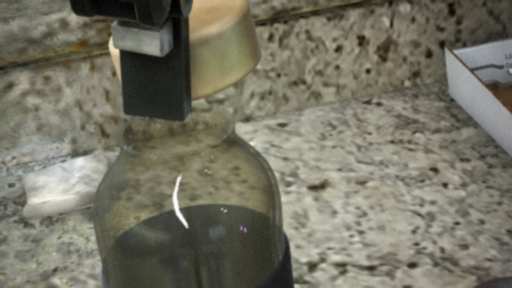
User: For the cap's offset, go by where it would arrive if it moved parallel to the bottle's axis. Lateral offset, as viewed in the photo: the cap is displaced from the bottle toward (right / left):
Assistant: Right
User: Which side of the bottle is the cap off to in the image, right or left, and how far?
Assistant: Right, 8.9 mm
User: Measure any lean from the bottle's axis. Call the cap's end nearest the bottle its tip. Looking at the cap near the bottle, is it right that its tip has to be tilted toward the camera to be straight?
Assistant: No
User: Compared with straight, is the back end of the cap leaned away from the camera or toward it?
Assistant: Away from the camera
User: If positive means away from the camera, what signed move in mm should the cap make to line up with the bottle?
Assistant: -14.1 mm
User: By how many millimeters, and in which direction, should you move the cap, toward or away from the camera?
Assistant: 14.1 mm toward the camera
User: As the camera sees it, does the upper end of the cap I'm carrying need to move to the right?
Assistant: Yes
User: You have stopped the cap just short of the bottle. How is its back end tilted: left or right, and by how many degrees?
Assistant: Left, 9°
